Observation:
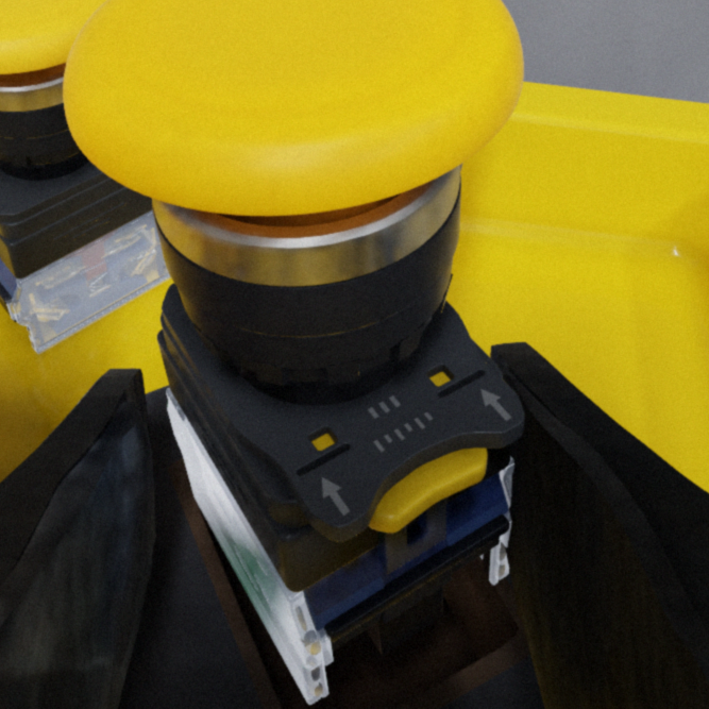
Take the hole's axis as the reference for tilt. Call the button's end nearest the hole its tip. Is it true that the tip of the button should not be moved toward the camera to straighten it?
Yes

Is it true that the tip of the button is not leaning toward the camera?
No

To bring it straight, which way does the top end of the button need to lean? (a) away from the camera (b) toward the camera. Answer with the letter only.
b

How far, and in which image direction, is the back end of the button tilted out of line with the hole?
7° to the left

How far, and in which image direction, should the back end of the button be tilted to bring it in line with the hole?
7° to the right

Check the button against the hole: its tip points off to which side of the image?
Right

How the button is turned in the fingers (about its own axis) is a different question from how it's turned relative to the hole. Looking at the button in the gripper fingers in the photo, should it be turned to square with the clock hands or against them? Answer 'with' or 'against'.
with

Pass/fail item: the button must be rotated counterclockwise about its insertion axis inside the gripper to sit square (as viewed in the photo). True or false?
False

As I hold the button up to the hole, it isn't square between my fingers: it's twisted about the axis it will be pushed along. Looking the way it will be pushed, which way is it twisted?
Counterclockwise

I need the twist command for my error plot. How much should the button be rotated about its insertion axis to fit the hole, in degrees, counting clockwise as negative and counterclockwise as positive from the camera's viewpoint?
-4°
